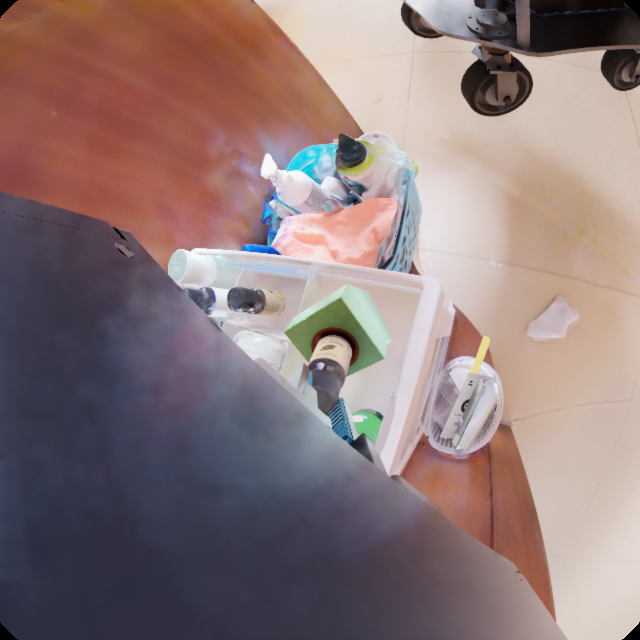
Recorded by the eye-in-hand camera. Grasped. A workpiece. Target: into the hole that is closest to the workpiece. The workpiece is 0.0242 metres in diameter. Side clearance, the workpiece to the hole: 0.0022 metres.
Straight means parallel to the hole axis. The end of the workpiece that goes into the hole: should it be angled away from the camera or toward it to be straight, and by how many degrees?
Toward the camera, 5°

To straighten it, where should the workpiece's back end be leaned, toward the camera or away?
It should be leaned away from the camera.

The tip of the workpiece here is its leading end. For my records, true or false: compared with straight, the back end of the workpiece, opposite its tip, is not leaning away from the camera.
True
